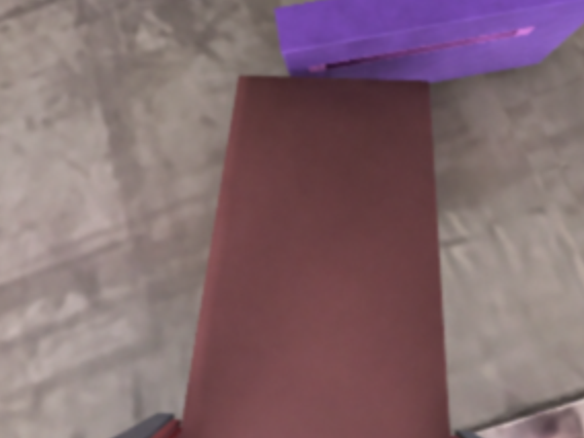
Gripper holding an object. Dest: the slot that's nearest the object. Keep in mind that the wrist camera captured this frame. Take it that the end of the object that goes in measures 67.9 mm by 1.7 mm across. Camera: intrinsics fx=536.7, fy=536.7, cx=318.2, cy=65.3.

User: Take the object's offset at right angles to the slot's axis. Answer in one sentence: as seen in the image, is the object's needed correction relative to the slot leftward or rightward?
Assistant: Its needed correction is rightward.

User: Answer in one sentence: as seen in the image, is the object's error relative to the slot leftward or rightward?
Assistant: Its error is leftward.

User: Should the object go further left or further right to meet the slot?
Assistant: right

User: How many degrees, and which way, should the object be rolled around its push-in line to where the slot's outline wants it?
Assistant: 3° counterclockwise.

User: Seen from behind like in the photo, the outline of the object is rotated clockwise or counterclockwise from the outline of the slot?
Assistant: clockwise

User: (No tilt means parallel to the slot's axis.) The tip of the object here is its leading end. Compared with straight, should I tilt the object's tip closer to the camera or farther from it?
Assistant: Closer to the camera.

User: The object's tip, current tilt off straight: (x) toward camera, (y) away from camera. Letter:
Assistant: y

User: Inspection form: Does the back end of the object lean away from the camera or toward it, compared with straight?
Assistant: The back end leans 17° toward the camera.

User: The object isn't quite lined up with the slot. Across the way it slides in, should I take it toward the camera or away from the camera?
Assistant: away

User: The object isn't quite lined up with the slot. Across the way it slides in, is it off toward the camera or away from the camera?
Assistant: toward

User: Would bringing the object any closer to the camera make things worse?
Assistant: Yes

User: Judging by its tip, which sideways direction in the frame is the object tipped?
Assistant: Right
